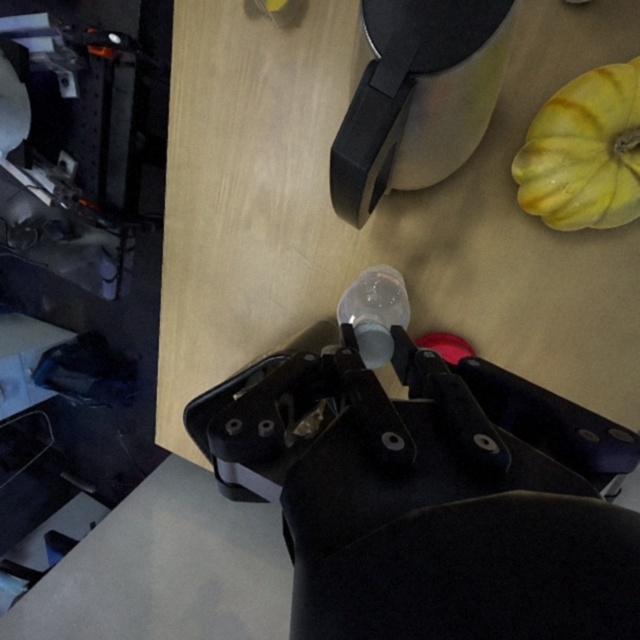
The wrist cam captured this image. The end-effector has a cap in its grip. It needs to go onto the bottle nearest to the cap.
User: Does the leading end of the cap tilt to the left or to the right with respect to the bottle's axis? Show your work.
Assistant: Leading end at (369, 341)
10 mm back along its center line: (371, 348)
If it were straight, that would be at (367, 346)
The difference has a component of 4.3 px to the right
At about 1.65 px/mm, that's 4.3 / 1.65 = 2.6 mm
Its tail end leans asin(2.6 / 10) = 15° that way, so its leading end points to the left
Answer: Left
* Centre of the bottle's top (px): (367, 331)
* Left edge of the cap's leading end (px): (347, 337)
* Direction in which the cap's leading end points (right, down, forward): [0.01, -0.37, 0.93]
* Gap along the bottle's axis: 20.4 mm
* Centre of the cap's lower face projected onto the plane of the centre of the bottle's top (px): (371, 330)
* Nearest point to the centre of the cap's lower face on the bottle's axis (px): (364, 341)
